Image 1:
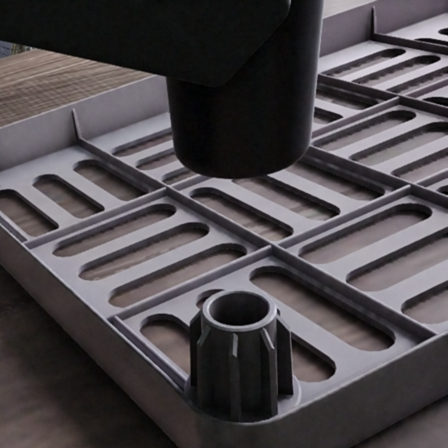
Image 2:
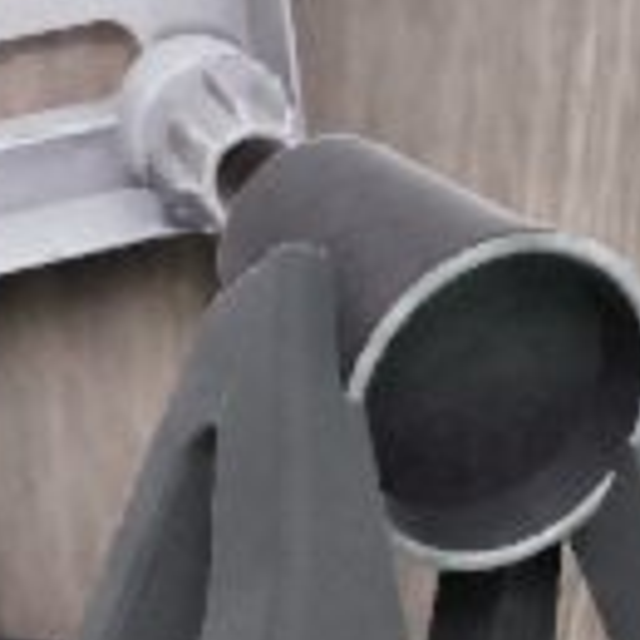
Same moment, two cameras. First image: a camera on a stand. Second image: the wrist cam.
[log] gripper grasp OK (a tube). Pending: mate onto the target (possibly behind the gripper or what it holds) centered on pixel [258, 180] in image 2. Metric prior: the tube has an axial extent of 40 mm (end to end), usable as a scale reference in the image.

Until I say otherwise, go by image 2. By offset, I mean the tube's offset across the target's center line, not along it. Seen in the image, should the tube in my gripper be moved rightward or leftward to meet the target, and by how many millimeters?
Rightward, 1.8 mm
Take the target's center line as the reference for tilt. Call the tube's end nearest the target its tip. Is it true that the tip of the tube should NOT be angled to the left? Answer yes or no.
yes
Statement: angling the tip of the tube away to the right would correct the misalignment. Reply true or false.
true
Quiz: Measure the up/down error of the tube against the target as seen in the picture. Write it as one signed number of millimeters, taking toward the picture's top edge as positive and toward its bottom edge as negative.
+2.1 mm
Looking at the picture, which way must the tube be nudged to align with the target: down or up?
Down
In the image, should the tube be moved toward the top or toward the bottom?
Bottom
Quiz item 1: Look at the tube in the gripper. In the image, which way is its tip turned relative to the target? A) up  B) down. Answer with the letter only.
A
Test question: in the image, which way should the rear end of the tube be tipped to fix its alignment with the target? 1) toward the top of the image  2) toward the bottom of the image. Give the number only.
1
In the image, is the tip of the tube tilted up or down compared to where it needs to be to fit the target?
up
